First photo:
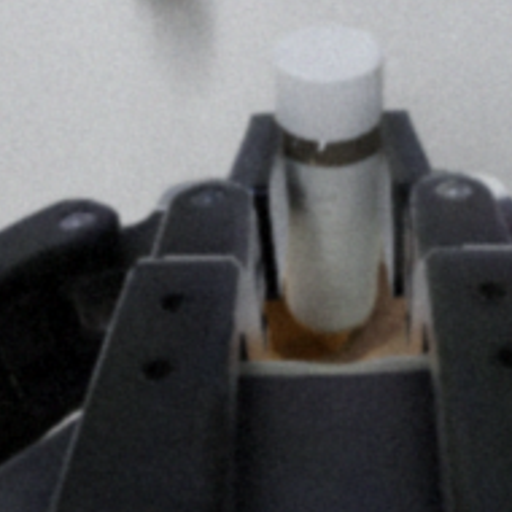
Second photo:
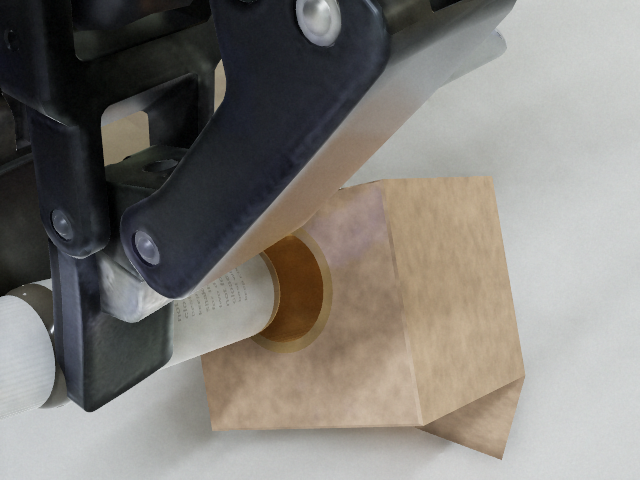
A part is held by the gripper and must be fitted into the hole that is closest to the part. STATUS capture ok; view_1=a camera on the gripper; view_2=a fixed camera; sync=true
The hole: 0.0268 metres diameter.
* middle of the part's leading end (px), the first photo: (331, 301)
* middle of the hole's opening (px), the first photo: (303, 316)
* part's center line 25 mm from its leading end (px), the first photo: (330, 241)
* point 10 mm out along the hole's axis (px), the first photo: (303, 297)
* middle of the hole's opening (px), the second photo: (277, 286)
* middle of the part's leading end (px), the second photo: (245, 285)
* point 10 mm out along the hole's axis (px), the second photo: (250, 291)
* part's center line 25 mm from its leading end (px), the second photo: (171, 307)
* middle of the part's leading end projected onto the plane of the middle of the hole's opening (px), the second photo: (250, 284)
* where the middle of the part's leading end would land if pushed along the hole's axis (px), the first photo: (330, 305)
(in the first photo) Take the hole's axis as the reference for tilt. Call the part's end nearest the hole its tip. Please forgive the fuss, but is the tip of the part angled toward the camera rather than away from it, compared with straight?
Yes
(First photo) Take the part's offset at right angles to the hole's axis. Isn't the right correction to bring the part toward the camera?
Yes
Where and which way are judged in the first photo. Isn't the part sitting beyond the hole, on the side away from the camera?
Yes
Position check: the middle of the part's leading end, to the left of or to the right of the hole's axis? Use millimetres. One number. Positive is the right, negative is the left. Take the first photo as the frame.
7.4
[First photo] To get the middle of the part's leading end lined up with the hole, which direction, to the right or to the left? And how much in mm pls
7.4 mm left
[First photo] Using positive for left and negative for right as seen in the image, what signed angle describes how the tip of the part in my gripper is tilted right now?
-2°
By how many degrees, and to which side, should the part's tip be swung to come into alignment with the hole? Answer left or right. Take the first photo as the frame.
2 degrees, left
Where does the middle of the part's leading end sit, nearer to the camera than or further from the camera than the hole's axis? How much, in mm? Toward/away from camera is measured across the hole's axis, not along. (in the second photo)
8.3 mm further
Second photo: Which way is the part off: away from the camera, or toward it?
away
